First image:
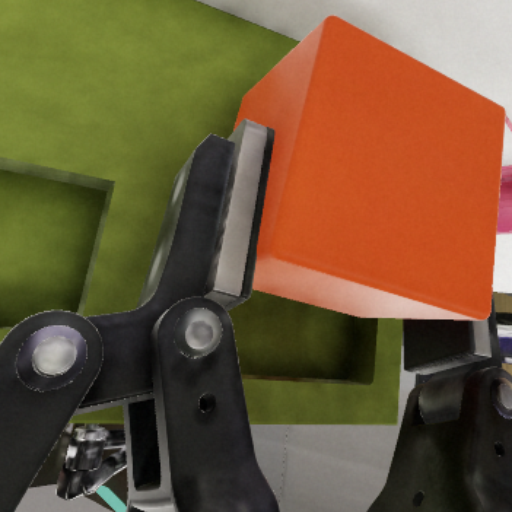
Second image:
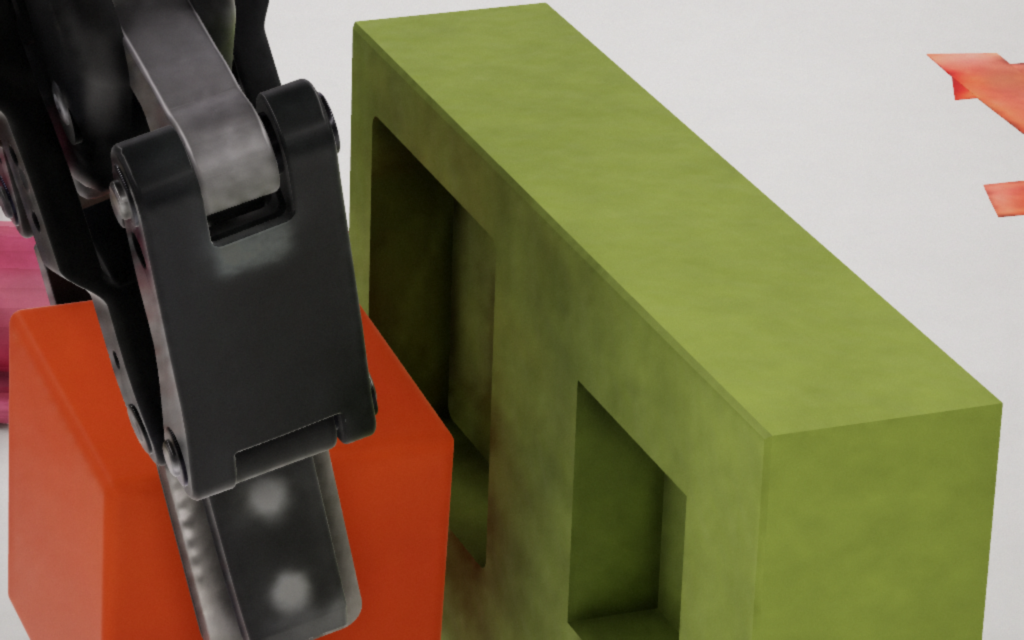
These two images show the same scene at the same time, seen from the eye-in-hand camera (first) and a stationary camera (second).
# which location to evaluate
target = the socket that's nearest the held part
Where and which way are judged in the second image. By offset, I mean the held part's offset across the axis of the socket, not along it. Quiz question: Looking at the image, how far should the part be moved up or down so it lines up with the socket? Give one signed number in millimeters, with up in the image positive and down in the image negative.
+21.7 mm

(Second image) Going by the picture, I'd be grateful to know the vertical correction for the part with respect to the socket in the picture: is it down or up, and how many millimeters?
Up, 21.7 mm

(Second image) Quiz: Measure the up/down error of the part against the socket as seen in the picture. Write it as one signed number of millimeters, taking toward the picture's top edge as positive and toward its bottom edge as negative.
-21.7 mm

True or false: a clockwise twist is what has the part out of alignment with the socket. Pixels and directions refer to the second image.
True

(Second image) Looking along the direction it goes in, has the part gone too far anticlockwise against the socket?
No
